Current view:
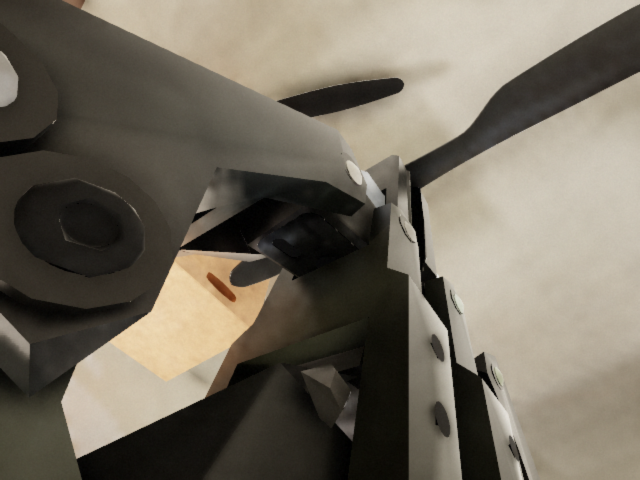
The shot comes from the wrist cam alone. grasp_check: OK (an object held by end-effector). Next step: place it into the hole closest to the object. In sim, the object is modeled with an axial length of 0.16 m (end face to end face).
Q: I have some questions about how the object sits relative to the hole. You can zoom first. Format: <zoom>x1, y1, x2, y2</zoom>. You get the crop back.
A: <zoom>180, 220, 280, 320</zoom>
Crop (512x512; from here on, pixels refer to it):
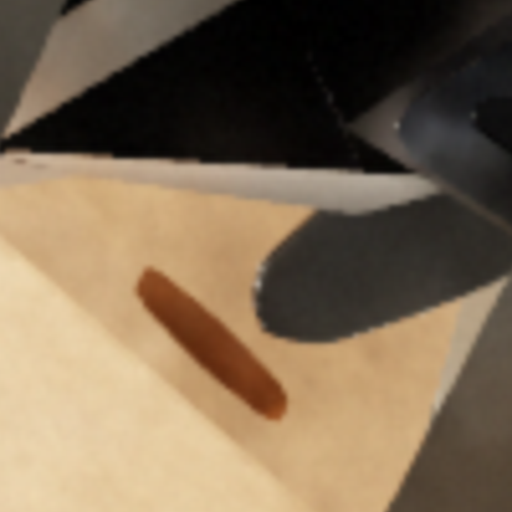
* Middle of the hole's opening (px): (213, 346)
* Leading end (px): (266, 319)
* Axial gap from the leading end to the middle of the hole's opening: 0.5 cm
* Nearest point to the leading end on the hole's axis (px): (262, 315)
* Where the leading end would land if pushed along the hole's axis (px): (217, 350)

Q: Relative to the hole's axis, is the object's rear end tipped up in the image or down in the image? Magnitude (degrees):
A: Down, 1 degree

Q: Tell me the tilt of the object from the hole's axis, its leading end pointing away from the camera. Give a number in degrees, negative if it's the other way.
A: -3

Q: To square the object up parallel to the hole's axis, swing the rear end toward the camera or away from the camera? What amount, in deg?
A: Toward, 3 degrees

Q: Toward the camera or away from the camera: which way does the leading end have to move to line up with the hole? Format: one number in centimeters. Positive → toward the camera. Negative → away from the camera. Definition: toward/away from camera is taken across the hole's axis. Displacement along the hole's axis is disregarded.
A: 0.0
